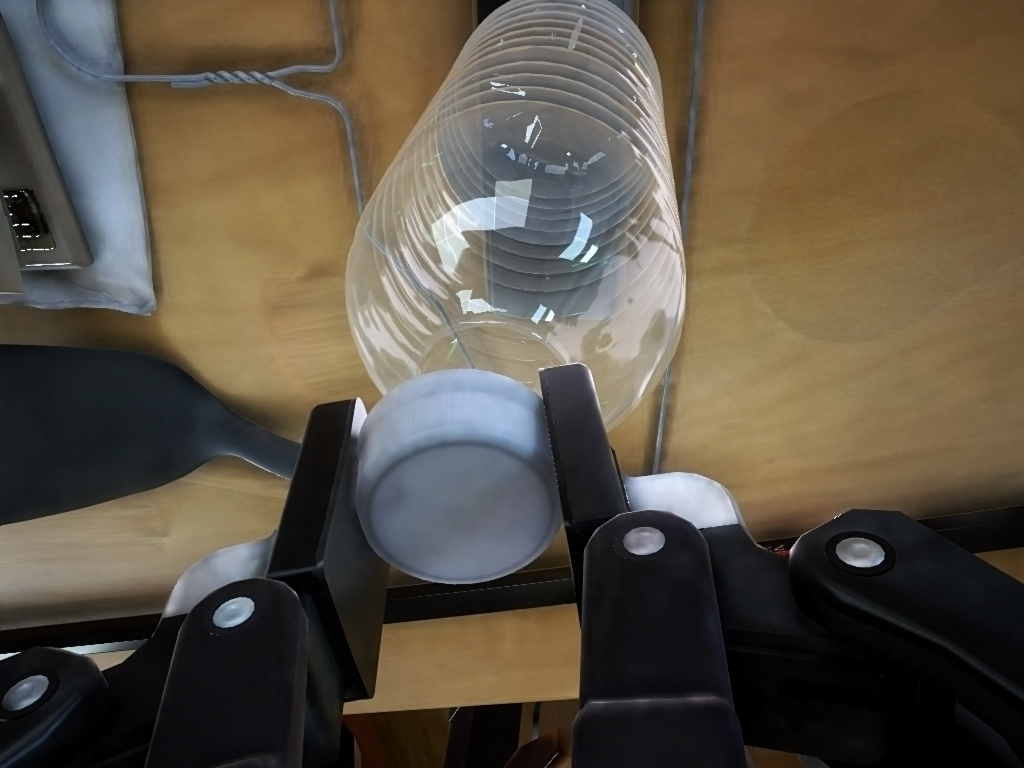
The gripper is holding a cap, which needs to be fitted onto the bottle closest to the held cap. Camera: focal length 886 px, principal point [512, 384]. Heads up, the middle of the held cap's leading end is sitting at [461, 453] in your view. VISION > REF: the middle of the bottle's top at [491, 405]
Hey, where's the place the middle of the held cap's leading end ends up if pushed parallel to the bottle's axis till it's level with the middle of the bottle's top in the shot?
[473, 402]
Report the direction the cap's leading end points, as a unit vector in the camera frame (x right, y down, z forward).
[-0.06, -0.57, 0.82]
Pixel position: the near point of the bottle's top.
[510, 326]
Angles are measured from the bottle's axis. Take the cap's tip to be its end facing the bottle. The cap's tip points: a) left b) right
a
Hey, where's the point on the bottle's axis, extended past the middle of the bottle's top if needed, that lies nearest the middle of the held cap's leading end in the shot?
[480, 456]
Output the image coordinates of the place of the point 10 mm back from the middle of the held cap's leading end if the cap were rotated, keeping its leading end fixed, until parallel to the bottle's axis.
[449, 501]
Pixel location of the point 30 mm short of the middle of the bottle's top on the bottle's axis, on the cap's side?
[462, 546]
